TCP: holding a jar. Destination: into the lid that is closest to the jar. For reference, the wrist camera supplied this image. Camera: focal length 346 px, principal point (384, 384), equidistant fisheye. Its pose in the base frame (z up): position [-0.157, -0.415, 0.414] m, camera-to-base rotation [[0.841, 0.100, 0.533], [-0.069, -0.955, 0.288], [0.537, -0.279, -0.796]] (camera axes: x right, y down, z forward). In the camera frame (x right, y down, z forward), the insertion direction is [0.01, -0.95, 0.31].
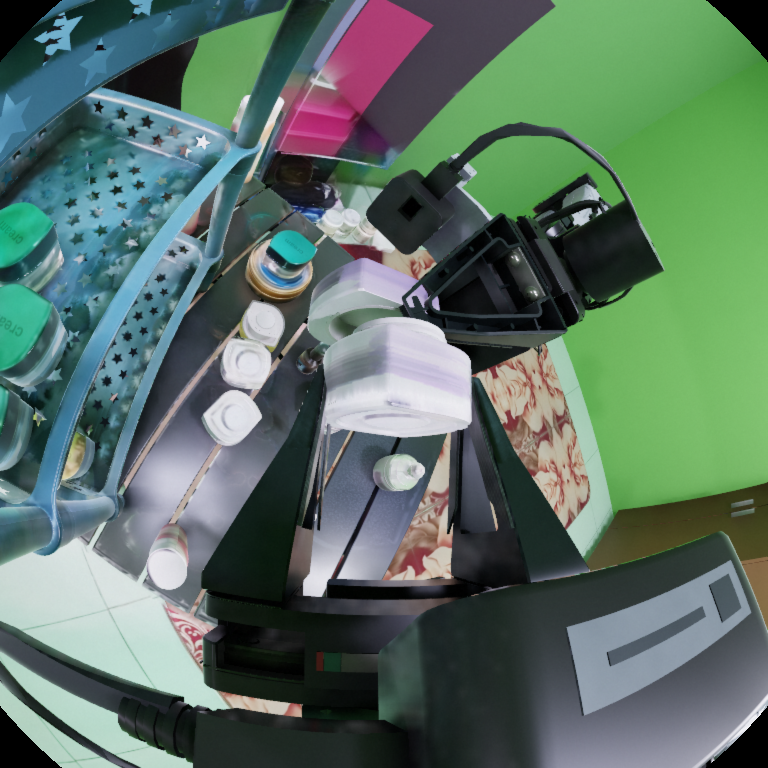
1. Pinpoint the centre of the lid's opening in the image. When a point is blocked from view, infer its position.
(374, 331)
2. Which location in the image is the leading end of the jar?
(398, 339)
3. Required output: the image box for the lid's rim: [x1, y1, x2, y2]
[328, 308, 420, 350]
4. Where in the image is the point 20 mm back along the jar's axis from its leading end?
(397, 389)
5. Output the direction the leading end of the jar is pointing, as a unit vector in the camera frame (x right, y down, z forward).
[0.03, -0.95, 0.30]
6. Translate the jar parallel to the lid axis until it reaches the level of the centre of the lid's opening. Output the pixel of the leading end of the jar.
(398, 322)
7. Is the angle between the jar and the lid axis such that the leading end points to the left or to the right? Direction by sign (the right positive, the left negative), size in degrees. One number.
1
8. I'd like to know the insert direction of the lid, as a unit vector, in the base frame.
[0.08, 1.00, 0.03]
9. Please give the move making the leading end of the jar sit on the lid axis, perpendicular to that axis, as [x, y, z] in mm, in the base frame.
[-3.6, 0.6, -12.1]
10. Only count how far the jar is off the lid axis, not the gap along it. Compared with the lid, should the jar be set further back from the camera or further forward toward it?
Further back
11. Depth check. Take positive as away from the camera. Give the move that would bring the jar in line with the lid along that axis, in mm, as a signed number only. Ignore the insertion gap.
+8.3
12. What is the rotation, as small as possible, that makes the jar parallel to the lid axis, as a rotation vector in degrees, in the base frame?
[-1, 0, 0]
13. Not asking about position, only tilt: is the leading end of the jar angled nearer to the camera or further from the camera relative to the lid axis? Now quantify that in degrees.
1° nearer
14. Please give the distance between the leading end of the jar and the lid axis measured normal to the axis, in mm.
12.7
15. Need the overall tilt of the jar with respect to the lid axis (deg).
1
